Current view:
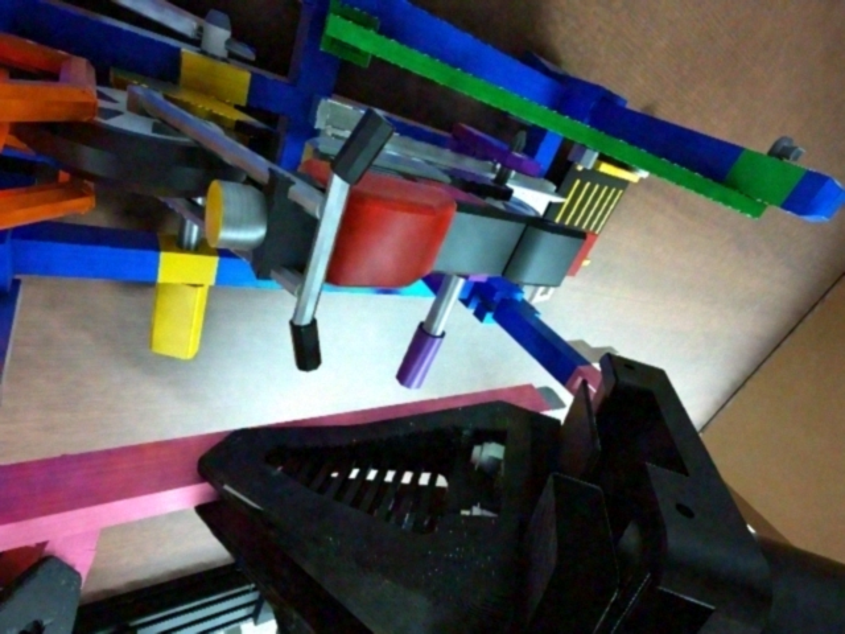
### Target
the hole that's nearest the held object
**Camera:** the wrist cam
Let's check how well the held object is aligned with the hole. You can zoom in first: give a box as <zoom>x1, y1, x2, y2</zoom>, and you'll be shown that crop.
<zoom>510, 330, 650, 470</zoom>
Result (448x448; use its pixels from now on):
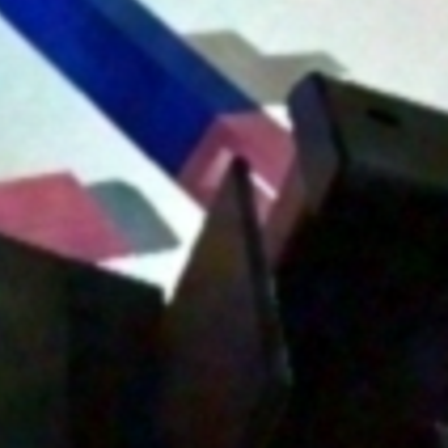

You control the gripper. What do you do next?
Tilt the held object's tail end 3° closer to the camera, pivoting on its leading end. Turn it 6° counterclockwise, as seen from its tail end. Shift the held object 10.3 mm closer to the camera. Then guide it straight in.

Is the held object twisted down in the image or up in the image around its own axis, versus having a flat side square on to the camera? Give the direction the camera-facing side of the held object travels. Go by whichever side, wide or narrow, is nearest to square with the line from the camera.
up

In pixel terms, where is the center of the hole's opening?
(258,209)

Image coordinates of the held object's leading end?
(155,223)

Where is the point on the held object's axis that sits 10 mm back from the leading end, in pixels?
(103,233)

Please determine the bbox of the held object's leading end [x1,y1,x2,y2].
[122, 182, 189, 265]

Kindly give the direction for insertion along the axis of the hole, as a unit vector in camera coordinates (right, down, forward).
[0.80, 0.02, 0.60]

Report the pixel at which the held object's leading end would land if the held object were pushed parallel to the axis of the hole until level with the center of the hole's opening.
(192,217)
